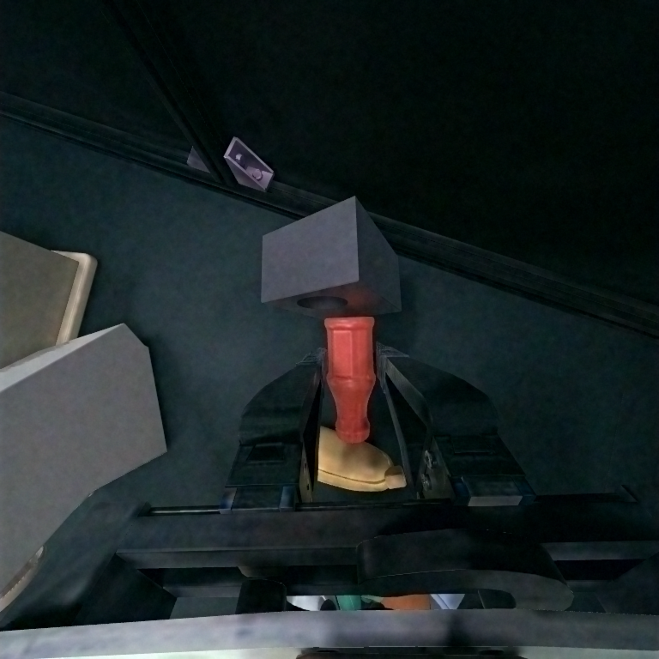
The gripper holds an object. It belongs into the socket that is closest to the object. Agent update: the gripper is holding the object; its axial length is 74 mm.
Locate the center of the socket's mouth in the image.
(322, 303)
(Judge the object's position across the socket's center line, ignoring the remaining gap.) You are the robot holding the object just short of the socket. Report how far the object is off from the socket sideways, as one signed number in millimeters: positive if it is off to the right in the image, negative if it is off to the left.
+16 mm
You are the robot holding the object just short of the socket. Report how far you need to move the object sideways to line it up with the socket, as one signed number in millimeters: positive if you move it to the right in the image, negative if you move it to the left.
-16 mm
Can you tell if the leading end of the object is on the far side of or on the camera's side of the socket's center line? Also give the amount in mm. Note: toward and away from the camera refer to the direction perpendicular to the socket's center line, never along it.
Can't tell exactly from this view: somewhere between 5 mm to the camera's side and 5 mm to the far side. I'd look again from closer, or from another side.
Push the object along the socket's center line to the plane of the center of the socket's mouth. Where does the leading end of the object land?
(348, 302)
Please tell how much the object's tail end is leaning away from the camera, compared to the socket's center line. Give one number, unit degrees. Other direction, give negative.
12
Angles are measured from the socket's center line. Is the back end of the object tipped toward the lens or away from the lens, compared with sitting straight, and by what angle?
Away from the lens, 12°
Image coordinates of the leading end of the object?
(349, 317)
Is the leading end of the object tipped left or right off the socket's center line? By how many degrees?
1° left
